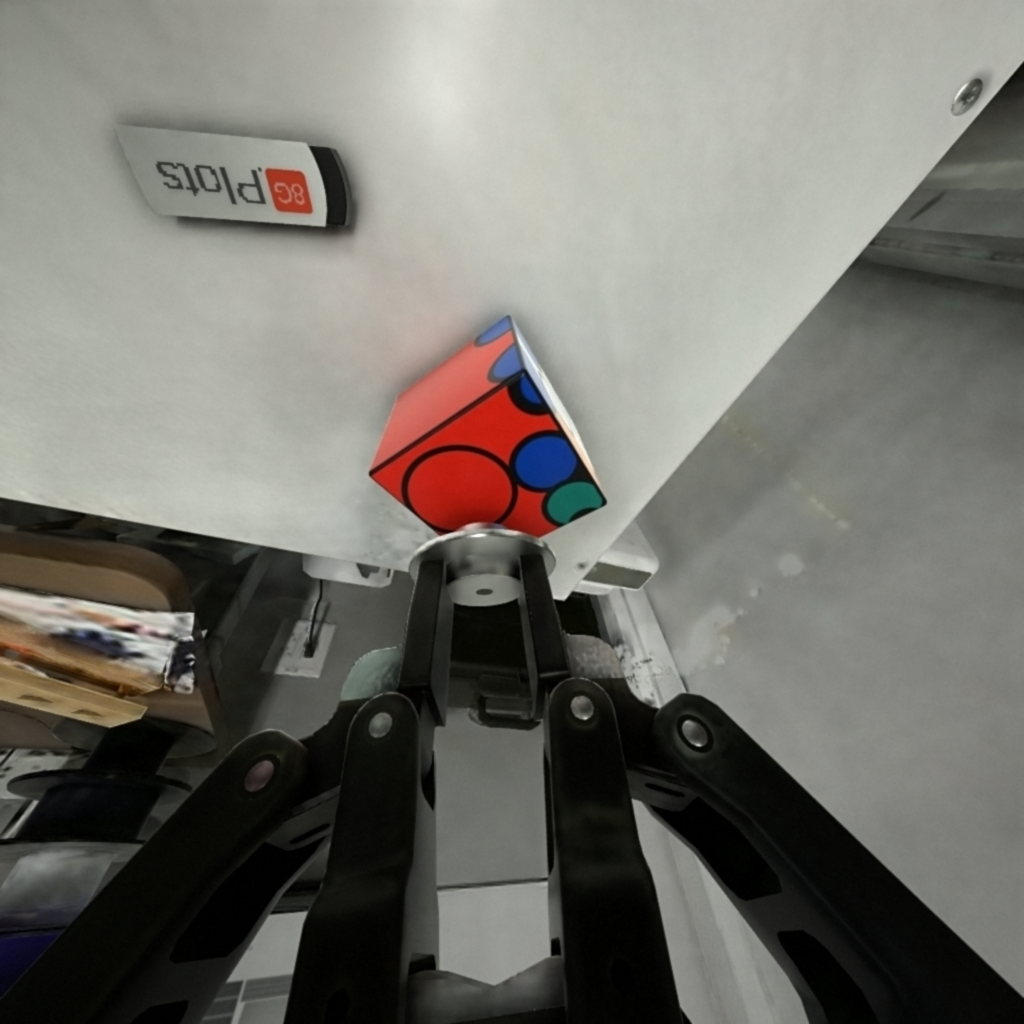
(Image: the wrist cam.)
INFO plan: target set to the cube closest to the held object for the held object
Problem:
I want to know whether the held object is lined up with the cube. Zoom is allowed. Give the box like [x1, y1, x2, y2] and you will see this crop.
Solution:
[320, 260, 730, 670]
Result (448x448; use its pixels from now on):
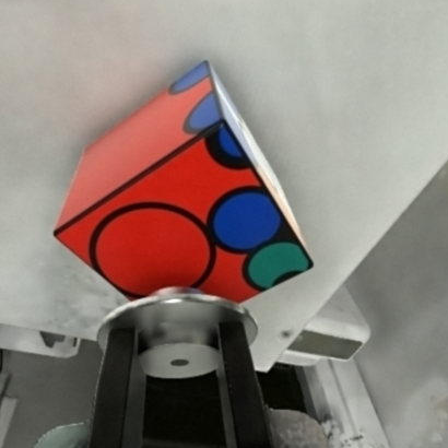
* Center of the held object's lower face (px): (177, 304)
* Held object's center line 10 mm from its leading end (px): (178, 335)
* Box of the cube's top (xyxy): [49, 118, 316, 338]
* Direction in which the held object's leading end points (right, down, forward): [-0.08, -0.83, 0.56]
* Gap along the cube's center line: 9.9 mm
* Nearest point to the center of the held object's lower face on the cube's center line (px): (193, 275)
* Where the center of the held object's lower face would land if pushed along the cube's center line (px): (177, 281)
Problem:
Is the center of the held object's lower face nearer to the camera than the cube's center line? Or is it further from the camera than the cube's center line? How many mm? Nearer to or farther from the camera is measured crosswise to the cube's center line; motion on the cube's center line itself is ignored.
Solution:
11.0 mm further
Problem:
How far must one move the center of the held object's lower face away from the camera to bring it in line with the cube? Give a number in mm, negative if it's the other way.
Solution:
-11.0
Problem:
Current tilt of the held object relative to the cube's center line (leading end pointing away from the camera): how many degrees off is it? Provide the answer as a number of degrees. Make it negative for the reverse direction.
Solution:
-14
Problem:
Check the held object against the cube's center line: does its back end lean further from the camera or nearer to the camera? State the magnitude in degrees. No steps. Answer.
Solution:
14° further
